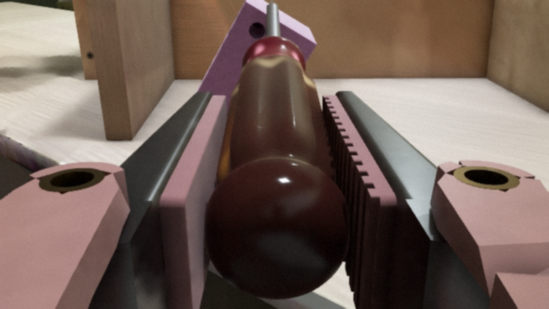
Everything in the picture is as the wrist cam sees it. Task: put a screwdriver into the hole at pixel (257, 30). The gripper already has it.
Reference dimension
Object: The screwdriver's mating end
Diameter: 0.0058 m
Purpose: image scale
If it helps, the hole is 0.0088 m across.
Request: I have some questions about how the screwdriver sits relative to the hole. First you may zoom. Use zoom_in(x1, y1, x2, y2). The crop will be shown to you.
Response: zoom_in(210, 0, 310, 100)
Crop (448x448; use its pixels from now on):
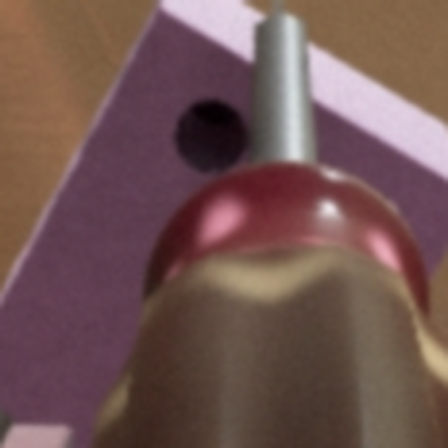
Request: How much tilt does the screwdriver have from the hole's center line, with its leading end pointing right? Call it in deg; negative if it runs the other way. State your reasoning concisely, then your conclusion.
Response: Leading end at (280, 23)
50 mm back along its center line: (282, 126)
If it were straight, that would be at (283, 87)
The difference has a component of 1.5 px left
At about 10.94 px/mm, that's 1.5 / 10.94 = 0.1 mm
Its rear end leans asin(0.1 / 50) = 0° that way
Final answer: 0
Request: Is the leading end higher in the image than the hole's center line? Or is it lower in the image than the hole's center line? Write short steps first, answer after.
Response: Leading end at (280, 23), hole at (211, 137)
Gap along the axis ≈ 15.5 mm
Pushed straight in, it lands at (279, 8)
Its miss has a component of 129.0 px up in the image
Scale that way ≈ 8.5 px/mm
Offset = 129.0 / 8.5 = 15.2 mm
Final answer: Higher
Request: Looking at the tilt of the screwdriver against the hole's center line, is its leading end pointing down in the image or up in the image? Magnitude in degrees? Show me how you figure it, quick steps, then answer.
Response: Leading end at (280, 23)
50 mm back along its center line: (282, 126)
If it were straight, that would be at (283, 87)
The difference has a component of 38.3 px down in the image
At about 11.12 px/mm, that's 38.3 / 11.12 = 3.4 mm
Its rear end leans asin(3.4 / 50) = 4° that way, so its leading end points up in the image
Final answer: Up, 4°
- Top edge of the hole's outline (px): (210, 100)
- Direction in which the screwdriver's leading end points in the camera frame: [-0.01, -0.47, 0.88]
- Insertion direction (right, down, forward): [-0.01, -0.40, 0.91]
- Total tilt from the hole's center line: 4°
